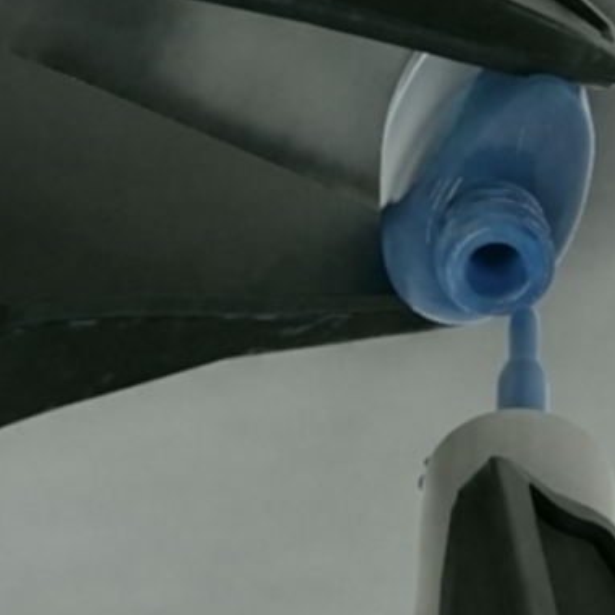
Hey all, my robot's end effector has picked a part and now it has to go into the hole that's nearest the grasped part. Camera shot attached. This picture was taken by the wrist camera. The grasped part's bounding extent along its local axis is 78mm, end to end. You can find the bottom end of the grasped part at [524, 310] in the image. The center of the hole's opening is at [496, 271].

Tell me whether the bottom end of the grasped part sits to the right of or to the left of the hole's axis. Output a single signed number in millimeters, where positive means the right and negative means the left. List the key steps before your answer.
Leading end at [524, 310], hole at [496, 271]
Gap along the axis ≈ 5.9 mm
Pushed straight in, it lands at [521, 286]
Its miss has a component of 23.8 px to the right
Scale that way ≈ 9.54 px/mm
Offset = 23.8 / 9.54 = 2.5 mm
Answer: 2.5

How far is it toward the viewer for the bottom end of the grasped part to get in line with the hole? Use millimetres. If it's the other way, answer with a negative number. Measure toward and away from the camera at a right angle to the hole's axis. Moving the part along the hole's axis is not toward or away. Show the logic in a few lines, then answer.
Leading end at [524, 310], hole at [496, 271]
Gap along the axis ≈ 5.9 mm
Pushed straight in, it lands at [521, 286]
Its miss has a component of 17.3 px away from the viewer
Scale that way ≈ 8.69 px/mm
Offset = 17.3 / 8.69 = 2.0 mm
Answer: 2.0

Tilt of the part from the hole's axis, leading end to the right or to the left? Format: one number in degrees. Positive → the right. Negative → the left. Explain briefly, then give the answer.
Leading end at [524, 310]
20 mm back along its center line: [521, 408]
If it were straight, that would be at [536, 405]
The difference has a component of 14.3 px to the left
At about 10.81 px/mm, that's 14.3 / 10.81 = 1.3 mm
Its tail end leans asin(1.3 / 20) = 4° that way, so its leading end points to the right
Answer: 4
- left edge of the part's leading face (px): [511, 311]
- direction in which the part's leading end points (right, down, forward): [-0.03, -0.53, 0.85]
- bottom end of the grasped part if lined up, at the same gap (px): [498, 295]
